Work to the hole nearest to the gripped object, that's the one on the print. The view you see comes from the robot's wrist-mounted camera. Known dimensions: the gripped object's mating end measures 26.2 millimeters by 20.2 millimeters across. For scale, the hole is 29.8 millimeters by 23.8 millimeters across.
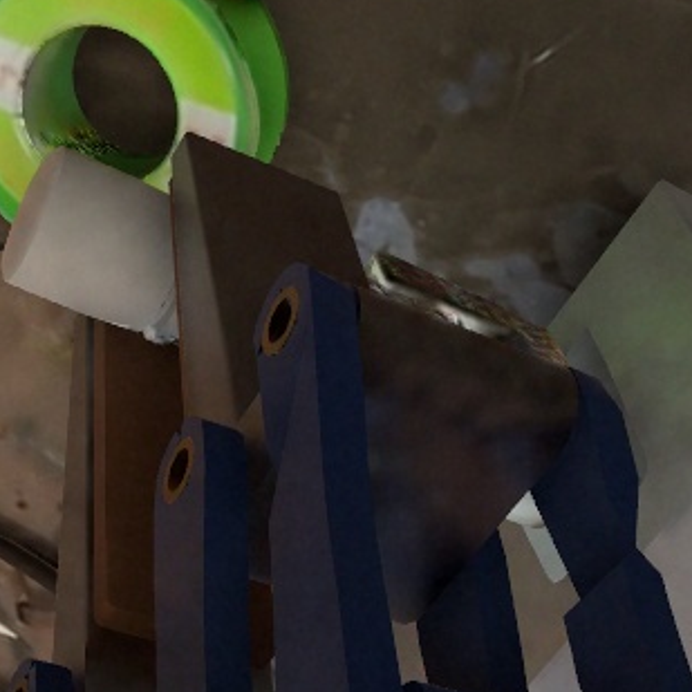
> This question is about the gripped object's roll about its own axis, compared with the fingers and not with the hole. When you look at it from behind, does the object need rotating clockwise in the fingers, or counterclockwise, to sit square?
clockwise

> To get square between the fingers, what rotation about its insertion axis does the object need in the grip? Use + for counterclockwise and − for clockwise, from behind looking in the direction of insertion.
-13°

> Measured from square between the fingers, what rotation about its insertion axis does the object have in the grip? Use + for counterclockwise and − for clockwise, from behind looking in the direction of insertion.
13°

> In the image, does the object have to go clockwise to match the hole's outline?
Yes.

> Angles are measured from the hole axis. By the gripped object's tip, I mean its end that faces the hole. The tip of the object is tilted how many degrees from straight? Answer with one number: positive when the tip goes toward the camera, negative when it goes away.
+4°

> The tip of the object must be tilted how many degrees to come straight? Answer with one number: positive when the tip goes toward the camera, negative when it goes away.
-4°

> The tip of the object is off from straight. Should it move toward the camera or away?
away

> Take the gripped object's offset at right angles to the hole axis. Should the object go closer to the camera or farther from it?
Closer

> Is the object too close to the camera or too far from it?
Too far

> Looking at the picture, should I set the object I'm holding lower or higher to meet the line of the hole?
lower
